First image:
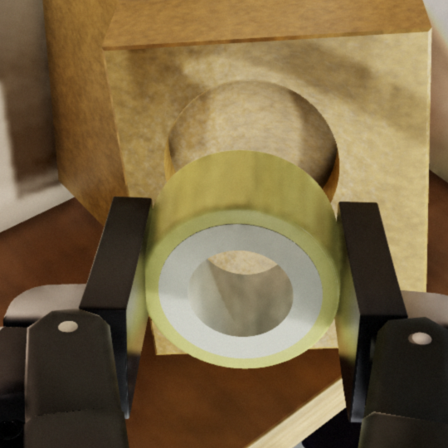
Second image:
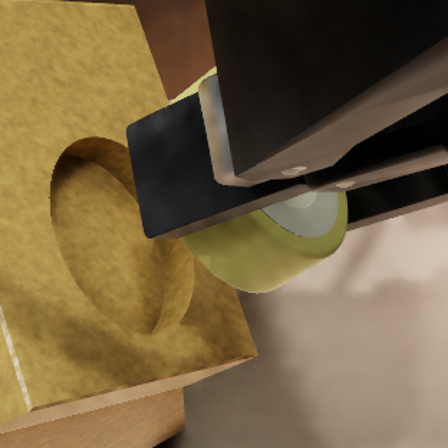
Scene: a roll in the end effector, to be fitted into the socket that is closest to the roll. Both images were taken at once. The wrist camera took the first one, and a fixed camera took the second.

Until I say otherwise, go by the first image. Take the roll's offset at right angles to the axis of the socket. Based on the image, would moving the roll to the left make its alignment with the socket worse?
Yes

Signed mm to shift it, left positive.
-1 mm

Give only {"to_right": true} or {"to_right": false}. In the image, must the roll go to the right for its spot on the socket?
{"to_right": true}

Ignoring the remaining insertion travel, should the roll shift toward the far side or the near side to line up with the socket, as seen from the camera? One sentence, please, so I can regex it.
It should shift toward the far side.

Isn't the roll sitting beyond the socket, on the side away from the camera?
No

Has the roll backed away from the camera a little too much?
No

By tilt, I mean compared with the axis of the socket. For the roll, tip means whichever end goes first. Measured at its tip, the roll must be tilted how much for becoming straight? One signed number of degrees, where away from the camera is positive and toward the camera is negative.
+5°

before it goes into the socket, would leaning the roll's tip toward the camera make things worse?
yes
